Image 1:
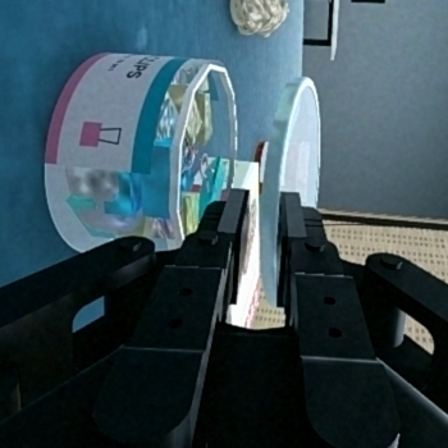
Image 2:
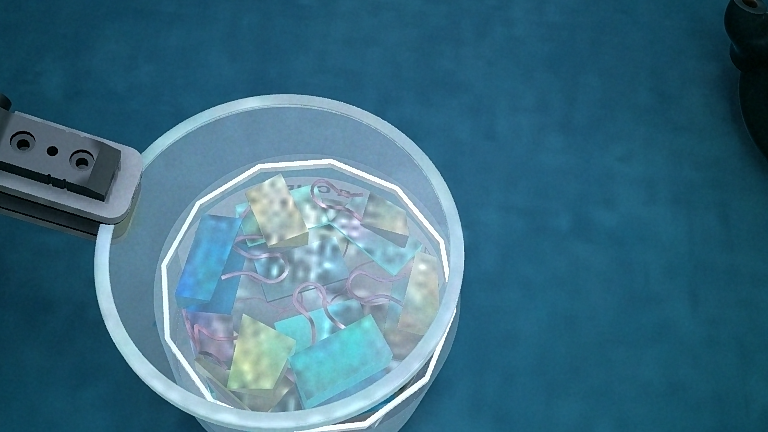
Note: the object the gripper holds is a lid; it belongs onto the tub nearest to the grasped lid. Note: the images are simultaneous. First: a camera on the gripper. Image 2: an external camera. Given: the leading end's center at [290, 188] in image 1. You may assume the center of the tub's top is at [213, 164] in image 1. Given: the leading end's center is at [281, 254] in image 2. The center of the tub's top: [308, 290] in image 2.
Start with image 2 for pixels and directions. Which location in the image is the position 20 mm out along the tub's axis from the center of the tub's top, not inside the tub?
[310, 266]
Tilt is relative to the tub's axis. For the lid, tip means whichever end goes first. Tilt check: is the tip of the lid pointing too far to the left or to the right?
right
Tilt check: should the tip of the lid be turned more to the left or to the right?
left
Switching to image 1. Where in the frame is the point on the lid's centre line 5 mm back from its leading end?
[300, 189]
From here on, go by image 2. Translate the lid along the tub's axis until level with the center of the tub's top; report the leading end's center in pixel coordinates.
[280, 301]
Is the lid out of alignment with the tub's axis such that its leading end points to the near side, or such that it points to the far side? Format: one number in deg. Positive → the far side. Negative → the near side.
-2
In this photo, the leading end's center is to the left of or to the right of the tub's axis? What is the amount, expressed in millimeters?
left, 8.6 mm
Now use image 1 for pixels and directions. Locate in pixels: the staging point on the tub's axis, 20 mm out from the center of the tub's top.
[254, 168]
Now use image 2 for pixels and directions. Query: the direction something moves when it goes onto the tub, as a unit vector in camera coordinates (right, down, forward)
[-0.11, 0.42, 0.90]
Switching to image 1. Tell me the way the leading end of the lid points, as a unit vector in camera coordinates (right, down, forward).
[-0.97, -0.06, 0.22]
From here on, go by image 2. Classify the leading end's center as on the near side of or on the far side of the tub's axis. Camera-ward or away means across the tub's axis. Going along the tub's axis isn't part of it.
near side
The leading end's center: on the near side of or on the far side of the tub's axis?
near side
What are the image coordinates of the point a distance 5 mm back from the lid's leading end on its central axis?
[280, 246]
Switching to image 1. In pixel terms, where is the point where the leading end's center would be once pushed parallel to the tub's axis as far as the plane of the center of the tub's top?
[208, 181]
